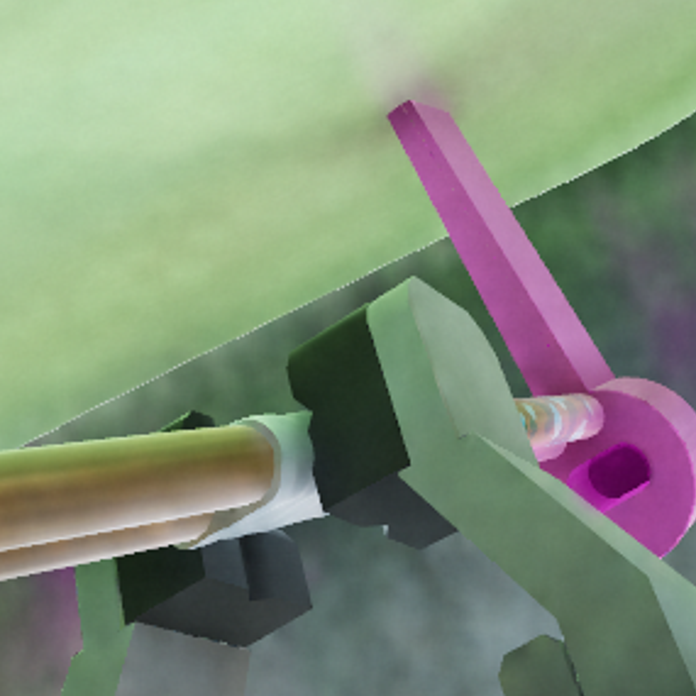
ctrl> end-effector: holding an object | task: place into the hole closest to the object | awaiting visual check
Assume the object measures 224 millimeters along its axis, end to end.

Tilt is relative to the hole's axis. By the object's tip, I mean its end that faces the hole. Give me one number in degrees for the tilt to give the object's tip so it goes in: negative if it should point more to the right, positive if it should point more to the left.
+2°

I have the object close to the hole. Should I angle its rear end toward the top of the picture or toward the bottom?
Bottom

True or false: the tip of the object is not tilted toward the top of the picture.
True

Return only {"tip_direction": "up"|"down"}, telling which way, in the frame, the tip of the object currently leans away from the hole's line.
{"tip_direction": "down"}

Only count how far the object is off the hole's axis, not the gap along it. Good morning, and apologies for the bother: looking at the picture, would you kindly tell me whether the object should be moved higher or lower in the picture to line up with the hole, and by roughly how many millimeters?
Lower, by 8.2 mm

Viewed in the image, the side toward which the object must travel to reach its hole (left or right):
Right
